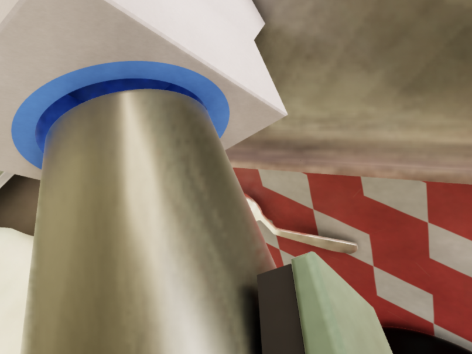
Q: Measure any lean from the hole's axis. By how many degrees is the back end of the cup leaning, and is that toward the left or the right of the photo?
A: 2°, toward the right.
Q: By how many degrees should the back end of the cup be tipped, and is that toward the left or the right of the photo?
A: 2°, toward the left.
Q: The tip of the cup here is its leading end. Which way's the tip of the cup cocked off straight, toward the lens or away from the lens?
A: Toward
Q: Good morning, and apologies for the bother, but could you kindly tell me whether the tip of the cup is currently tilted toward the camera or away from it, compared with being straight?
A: Toward
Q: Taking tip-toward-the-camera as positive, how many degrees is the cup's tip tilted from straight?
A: 2 degrees
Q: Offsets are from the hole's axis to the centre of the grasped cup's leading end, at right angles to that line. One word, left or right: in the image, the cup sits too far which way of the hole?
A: right
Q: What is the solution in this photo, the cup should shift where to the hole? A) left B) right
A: A
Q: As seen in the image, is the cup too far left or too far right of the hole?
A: Too far right
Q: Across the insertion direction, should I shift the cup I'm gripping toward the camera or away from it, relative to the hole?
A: I should shift it away from the camera.
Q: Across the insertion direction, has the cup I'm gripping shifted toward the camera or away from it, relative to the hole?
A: It has shifted toward the camera.
